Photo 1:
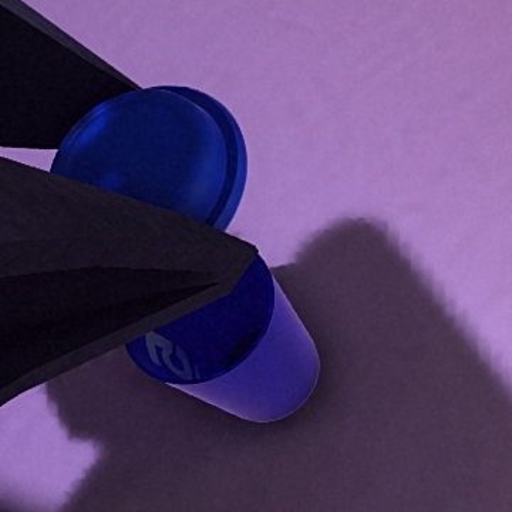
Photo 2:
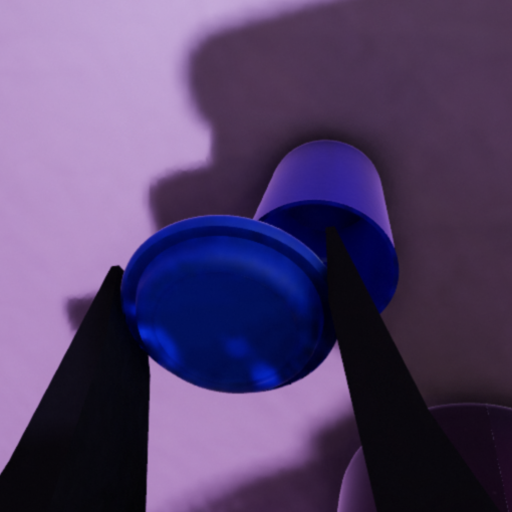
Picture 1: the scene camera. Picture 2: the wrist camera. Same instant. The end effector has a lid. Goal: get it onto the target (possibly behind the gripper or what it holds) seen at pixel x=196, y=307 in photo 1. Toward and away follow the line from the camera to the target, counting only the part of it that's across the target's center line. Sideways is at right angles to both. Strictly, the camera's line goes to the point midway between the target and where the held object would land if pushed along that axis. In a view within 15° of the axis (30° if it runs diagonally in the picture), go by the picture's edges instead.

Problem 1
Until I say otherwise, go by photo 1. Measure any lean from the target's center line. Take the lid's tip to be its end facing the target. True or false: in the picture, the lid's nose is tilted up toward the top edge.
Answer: True

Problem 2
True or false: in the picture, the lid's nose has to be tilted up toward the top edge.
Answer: False

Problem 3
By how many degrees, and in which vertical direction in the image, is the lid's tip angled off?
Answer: 4° up

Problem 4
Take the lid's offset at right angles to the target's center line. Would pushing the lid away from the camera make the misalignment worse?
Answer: Yes

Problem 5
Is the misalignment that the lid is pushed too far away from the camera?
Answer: Yes

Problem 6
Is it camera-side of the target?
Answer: No.

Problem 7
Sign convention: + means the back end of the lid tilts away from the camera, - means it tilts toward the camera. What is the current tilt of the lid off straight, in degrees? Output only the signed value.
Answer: +2

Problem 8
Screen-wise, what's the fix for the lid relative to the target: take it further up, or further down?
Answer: Take it further down on the screen.

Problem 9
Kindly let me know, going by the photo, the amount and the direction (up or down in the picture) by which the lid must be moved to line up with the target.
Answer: Down, 9.2 mm

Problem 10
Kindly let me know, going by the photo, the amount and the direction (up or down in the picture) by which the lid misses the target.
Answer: Up, 9.2 mm
